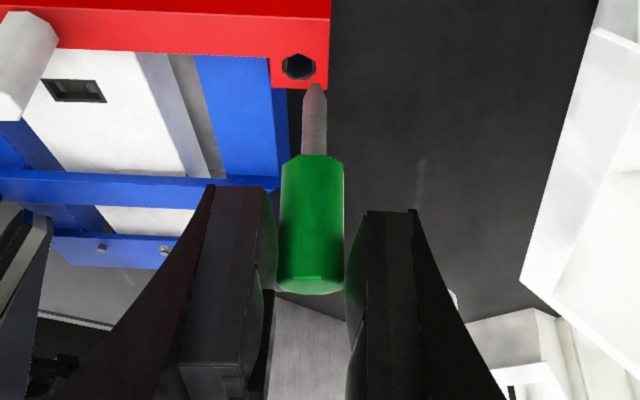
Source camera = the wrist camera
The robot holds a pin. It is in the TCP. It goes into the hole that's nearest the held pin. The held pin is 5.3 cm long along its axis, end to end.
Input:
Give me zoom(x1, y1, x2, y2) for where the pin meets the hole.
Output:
zoom(230, 30, 420, 220)
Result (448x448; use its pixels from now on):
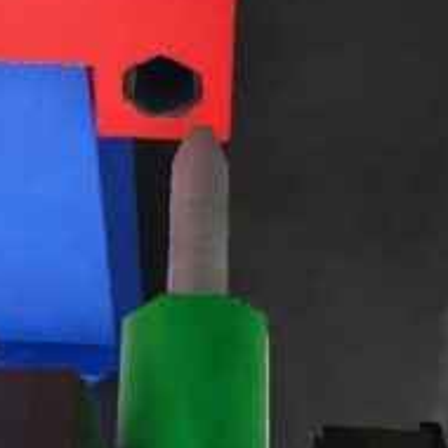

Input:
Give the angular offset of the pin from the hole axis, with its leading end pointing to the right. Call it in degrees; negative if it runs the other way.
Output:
-2

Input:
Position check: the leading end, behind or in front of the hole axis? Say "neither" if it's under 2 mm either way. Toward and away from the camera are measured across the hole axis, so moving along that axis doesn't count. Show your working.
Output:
Leading end at (200, 129), hole at (162, 89)
Gap along the axis ≈ 8.9 mm
Pushed straight in, it lands at (204, 73)
Its miss has a component of 20.7 px toward the viewer
Scale that way ≈ 6.67 px/mm
Offset = 20.7 / 6.67 = 3.1 mm
Answer: in front

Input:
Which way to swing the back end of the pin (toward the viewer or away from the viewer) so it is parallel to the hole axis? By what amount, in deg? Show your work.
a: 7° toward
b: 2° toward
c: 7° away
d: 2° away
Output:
If it were straight, the pin would be seen about 45° from end-on
It's seen about 52° from end-on
Its back end leans 52 - 45 = 7° away from the viewer, so its leading end points toward the viewer
Answer: a
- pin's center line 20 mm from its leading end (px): (197, 288)
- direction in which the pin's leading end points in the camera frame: [0.01, -0.91, 0.41]
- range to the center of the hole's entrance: 13.3 cm
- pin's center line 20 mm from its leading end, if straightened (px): (191, 274)
